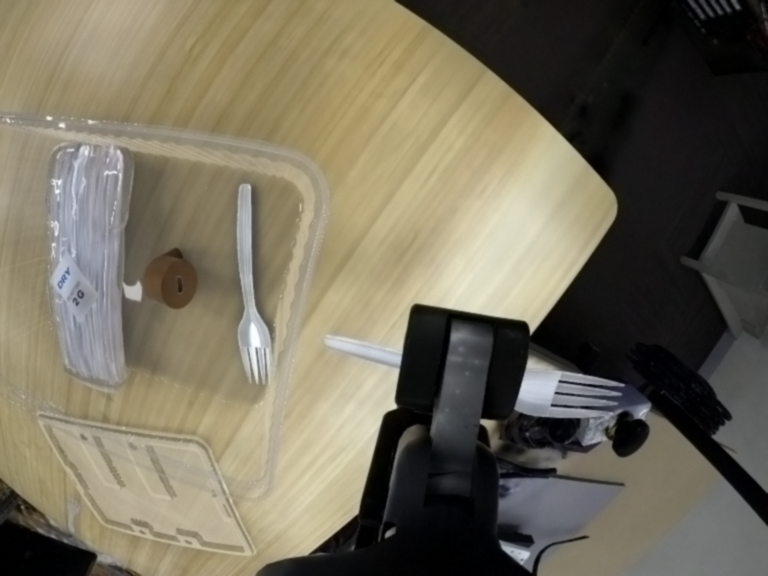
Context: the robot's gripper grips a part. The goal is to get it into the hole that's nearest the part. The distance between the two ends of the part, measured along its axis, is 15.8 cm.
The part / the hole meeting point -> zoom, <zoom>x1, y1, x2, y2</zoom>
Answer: <zoom>80, 180, 380, 480</zoom>
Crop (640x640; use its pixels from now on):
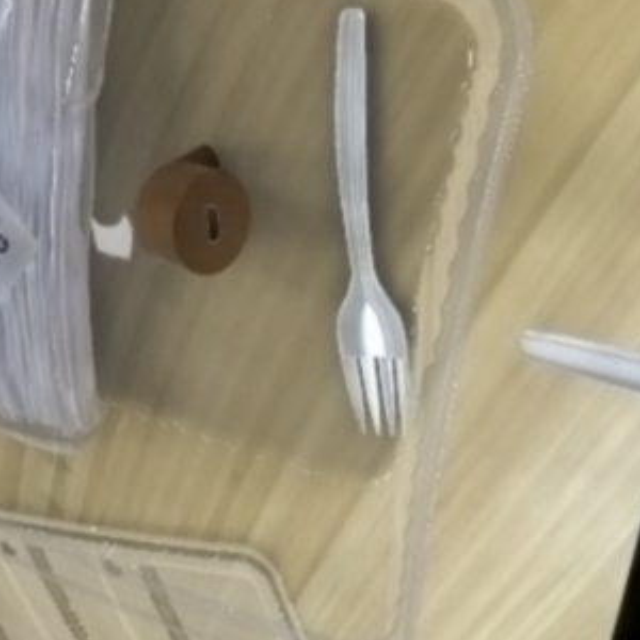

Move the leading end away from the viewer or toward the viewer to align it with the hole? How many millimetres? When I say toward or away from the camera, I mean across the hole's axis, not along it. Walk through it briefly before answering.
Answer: Leading end at [521, 342], hole at [213, 223]
Gap along the axis ≈ 113.4 mm
Pushed straight in, it lands at [225, 254]
Its miss has a component of 20.3 px away from the viewer
Scale that way ≈ 2.2 px/mm
Offset = 20.3 / 2.2 = 9.2 mm
Answer: 9.2 mm toward

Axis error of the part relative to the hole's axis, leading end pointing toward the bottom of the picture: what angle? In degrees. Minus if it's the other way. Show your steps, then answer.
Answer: Leading end at [521, 342]
20 mm back along its center line: [593, 359]
If it were straight, that would be at [592, 361]
The difference has a component of 1.6 px toward the top of the picture
At about 4.05 px/mm, that's 1.6 / 4.05 = 0.4 mm
Its tail end leans asin(0.4 / 20) = 1° that way, so its leading end points toward the bottom of the picture
Answer: +1

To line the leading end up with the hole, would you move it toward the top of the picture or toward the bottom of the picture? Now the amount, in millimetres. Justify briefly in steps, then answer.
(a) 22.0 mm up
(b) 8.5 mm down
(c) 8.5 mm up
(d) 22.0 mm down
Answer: Leading end at [521, 342], hole at [213, 223]
Gap along the axis ≈ 113.4 mm
Pushed straight in, it lands at [225, 254]
Its miss has a component of 26.1 px toward the bottom of the picture
Scale that way ≈ 3.08 px/mm
Offset = 26.1 / 3.08 = 8.5 mm
Answer: c

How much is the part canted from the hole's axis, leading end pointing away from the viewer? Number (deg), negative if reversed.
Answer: 0

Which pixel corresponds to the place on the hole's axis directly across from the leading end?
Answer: [514, 305]
